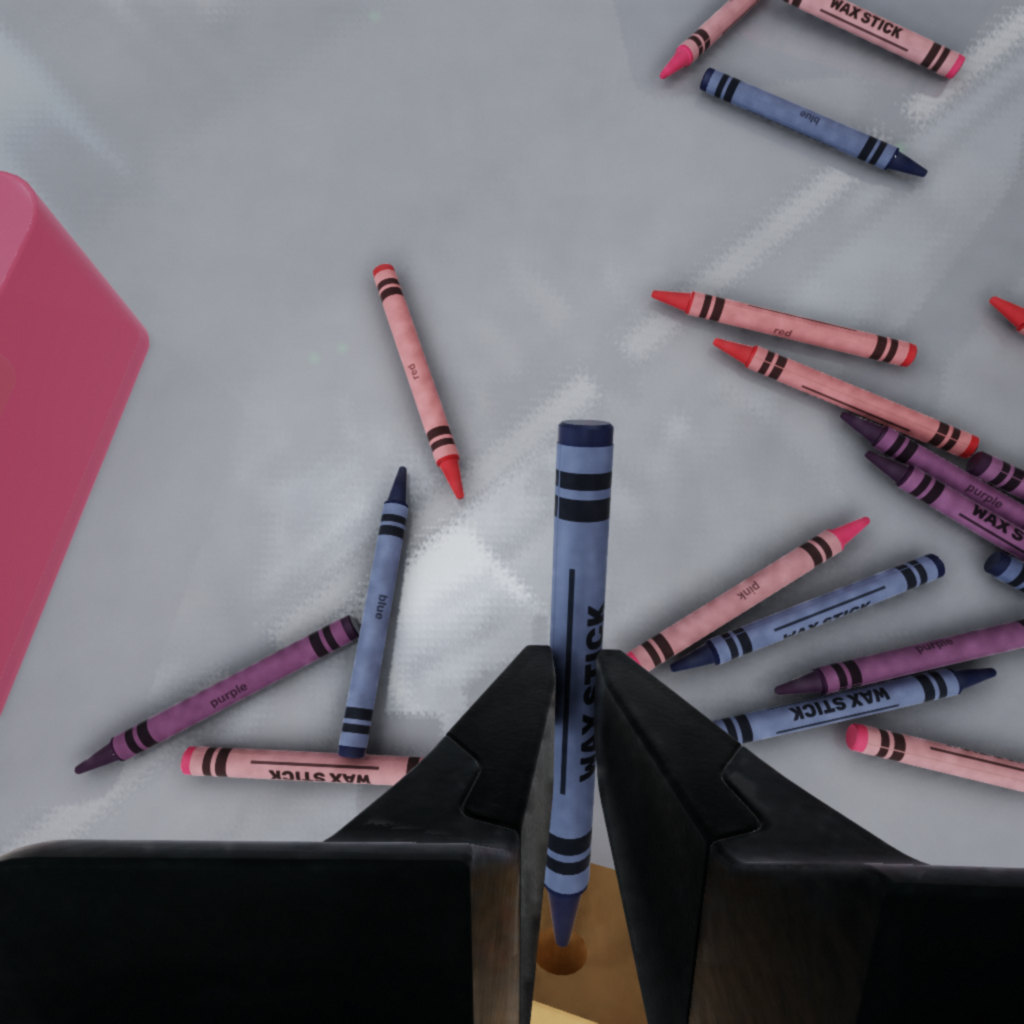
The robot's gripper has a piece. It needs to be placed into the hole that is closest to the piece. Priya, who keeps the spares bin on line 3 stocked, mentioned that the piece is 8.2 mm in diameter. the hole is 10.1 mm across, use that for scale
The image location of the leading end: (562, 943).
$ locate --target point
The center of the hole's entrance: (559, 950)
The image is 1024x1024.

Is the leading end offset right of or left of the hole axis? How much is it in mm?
0.4 mm right

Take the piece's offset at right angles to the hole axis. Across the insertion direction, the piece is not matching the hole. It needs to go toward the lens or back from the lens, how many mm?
Back from the lens, 2.4 mm.

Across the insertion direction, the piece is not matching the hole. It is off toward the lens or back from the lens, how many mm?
Toward the lens, 2.4 mm.
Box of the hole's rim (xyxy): [532, 926, 587, 975]
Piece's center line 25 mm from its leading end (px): (567, 823)

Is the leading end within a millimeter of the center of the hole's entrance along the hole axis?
No
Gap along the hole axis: 4.3 mm
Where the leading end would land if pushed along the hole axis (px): (561, 962)
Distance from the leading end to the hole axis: 2.5 mm
